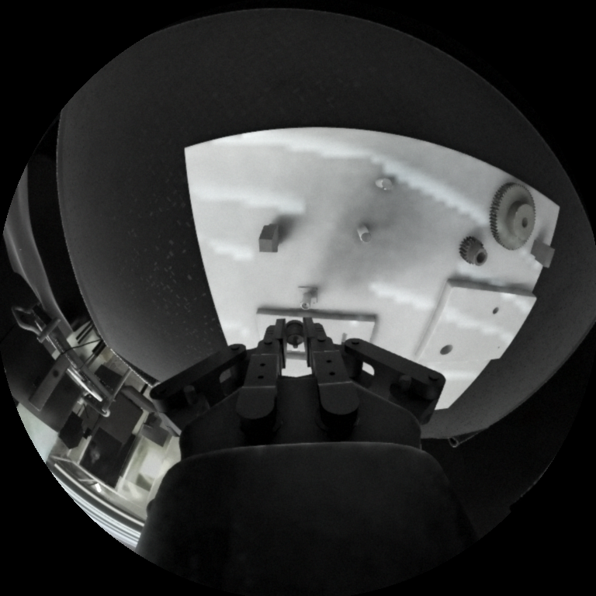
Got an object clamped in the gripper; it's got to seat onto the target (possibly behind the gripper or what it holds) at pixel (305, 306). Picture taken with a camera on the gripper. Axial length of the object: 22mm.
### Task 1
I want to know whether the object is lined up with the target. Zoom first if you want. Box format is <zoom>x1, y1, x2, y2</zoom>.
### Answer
<zoom>230, 250, 330, 350</zoom>
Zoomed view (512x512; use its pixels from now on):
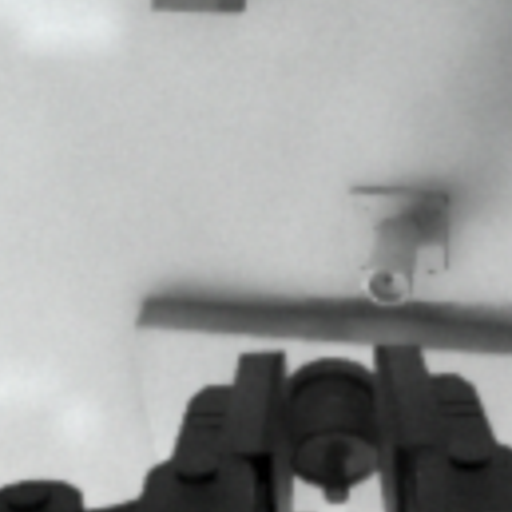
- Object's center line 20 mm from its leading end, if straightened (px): (310, 484)
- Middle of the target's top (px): (387, 287)
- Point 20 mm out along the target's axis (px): (372, 366)
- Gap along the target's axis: 20.1 mm
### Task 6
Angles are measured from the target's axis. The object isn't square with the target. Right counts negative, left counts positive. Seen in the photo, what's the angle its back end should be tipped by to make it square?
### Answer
10°
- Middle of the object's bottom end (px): (331, 390)
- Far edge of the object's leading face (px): (325, 423)
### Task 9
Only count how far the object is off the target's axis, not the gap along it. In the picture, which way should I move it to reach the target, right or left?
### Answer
right
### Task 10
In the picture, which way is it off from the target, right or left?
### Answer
left
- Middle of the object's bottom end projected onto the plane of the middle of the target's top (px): (350, 310)
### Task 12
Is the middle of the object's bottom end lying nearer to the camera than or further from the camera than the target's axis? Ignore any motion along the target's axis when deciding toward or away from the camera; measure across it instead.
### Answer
Further
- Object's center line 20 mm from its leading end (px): (336, 486)
